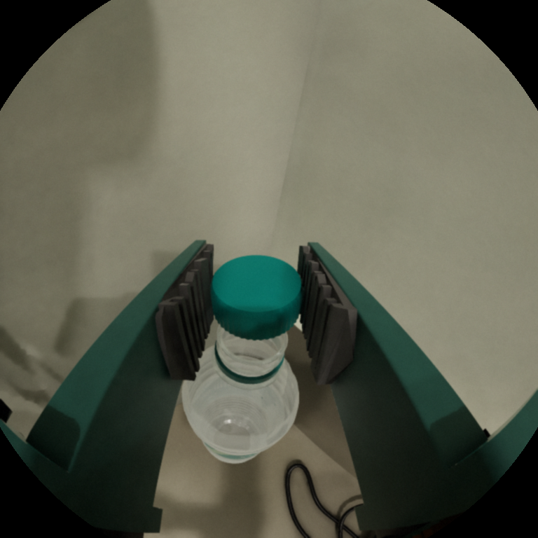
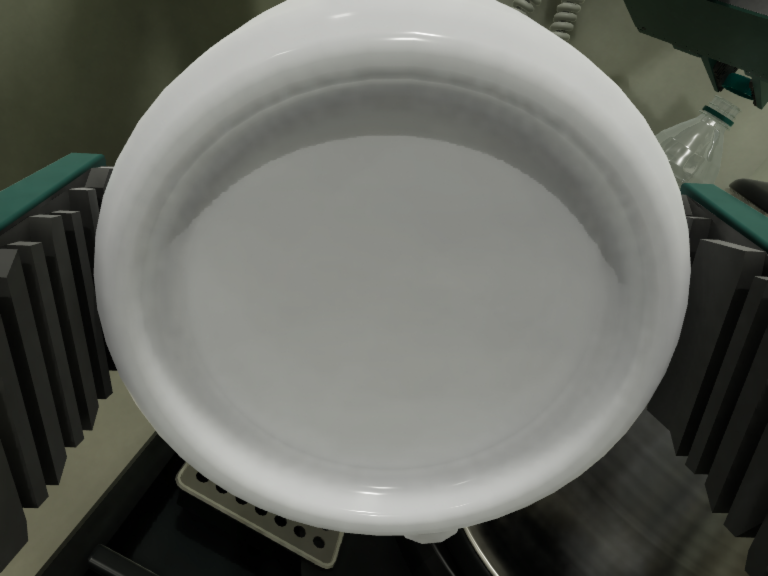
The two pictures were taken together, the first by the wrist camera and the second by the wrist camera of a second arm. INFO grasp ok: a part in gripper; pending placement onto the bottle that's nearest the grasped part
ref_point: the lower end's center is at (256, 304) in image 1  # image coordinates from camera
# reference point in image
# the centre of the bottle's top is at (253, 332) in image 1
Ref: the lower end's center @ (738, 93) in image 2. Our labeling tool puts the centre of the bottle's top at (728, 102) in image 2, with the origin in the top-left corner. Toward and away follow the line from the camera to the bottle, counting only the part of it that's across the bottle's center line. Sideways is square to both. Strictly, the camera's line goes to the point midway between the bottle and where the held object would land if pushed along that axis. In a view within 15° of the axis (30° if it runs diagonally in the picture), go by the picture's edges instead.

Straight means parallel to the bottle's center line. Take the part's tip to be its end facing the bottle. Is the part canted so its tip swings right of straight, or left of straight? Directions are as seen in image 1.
Right
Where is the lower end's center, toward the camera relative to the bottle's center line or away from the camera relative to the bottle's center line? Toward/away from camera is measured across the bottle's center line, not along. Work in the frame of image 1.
away
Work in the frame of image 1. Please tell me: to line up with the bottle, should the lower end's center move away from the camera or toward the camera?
toward
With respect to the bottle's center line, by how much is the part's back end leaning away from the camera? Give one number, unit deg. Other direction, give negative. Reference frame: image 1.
-1
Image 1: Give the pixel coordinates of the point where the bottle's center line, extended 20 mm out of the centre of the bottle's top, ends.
(260, 295)
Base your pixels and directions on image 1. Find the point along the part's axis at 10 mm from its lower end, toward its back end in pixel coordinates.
(256, 283)
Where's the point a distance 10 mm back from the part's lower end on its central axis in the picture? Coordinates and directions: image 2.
(745, 82)
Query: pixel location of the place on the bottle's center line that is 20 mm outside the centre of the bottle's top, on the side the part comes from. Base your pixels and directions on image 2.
(744, 82)
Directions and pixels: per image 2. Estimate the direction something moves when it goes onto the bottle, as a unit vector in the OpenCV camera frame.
[-0.49, 0.77, 0.41]
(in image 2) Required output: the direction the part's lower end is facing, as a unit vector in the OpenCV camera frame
[-0.41, 0.84, 0.35]
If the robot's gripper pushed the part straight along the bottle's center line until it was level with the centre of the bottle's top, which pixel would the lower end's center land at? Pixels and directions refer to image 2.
(729, 104)
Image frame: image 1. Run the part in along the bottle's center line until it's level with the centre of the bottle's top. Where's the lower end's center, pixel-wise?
(253, 323)
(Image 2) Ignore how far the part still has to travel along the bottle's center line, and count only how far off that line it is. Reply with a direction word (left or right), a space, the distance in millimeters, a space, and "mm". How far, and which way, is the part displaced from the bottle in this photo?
right 1.5 mm
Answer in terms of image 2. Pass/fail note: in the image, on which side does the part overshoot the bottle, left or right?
Right
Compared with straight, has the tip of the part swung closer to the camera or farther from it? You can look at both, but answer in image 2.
closer
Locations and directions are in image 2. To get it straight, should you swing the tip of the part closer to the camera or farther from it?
farther
